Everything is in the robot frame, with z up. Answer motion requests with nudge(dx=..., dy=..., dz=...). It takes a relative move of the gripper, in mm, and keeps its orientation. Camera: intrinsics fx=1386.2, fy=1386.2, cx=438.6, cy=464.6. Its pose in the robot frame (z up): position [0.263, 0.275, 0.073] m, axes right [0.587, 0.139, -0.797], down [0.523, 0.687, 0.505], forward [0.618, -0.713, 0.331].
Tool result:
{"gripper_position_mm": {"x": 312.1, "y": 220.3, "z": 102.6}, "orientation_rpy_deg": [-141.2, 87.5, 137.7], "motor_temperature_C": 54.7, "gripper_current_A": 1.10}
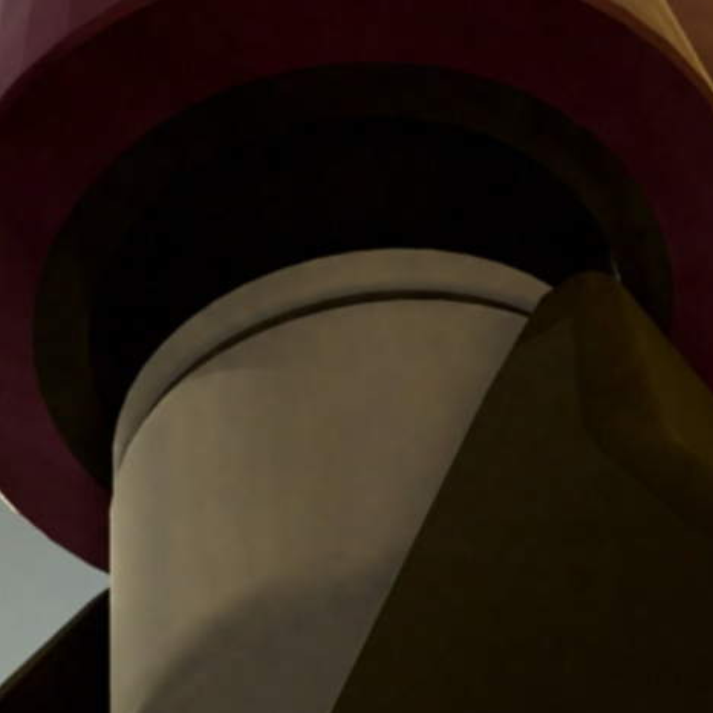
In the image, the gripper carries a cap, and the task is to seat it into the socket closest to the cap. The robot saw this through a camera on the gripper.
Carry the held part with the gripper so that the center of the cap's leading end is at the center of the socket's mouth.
nudge(dx=-3.8, dy=-3.5, dz=-2.5)
